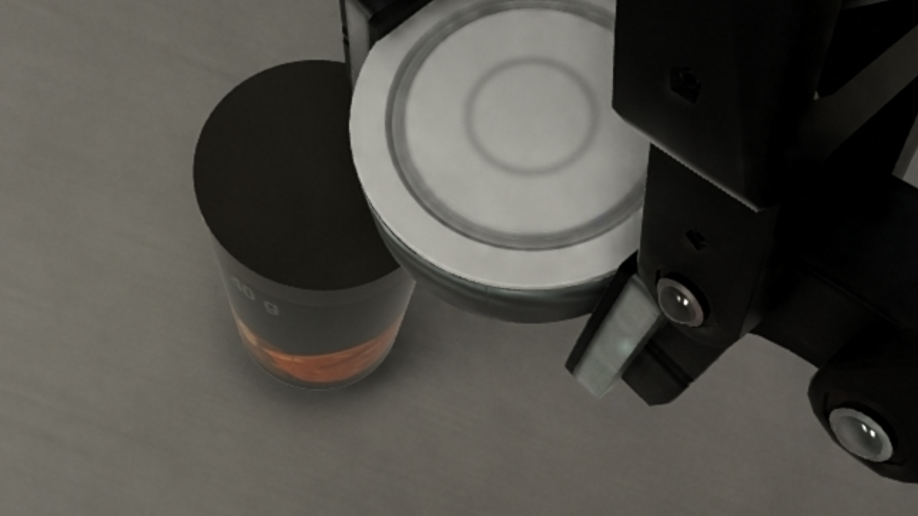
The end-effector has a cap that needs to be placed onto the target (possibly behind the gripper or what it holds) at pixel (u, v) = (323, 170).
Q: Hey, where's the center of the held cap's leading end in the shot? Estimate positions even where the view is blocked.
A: (529, 167)
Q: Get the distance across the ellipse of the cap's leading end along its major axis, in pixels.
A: 327 px
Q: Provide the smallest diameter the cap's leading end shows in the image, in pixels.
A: 294 px
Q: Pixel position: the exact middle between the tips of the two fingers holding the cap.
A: (523, 239)
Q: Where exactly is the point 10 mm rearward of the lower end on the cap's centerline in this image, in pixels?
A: (530, 127)
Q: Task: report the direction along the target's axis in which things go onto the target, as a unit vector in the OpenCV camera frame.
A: [-0.17, 0.28, 0.94]
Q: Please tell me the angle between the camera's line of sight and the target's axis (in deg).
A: 24°
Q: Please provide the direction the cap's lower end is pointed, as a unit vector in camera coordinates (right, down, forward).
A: [0.04, 0.32, 0.95]
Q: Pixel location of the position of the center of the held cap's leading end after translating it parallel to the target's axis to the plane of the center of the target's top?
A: (478, 258)
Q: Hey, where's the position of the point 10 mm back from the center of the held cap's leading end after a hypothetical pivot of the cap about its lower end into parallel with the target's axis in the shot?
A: (549, 130)
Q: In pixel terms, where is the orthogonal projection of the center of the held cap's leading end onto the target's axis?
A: (327, 51)
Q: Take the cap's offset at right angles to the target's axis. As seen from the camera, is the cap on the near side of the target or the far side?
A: near
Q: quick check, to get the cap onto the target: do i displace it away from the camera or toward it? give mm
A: away from the camera, 7.9 mm
